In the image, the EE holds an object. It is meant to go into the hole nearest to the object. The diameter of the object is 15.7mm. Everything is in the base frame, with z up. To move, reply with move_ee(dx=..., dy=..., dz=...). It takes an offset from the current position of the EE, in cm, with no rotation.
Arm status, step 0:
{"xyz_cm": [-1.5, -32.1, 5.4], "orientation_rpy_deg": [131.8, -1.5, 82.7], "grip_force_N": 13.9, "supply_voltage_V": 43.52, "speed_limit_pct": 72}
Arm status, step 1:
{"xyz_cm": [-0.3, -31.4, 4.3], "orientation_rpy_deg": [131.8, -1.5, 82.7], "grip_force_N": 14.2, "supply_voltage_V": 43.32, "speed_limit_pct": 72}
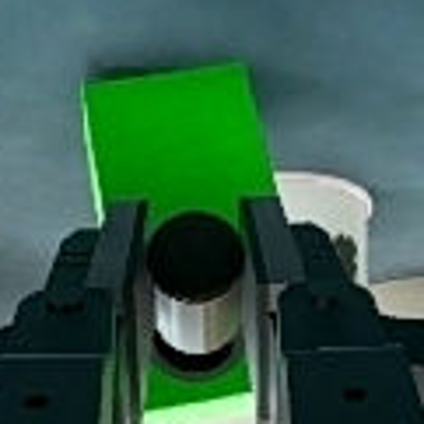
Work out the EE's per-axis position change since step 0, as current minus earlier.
[1.2, 0.7, -1.1]
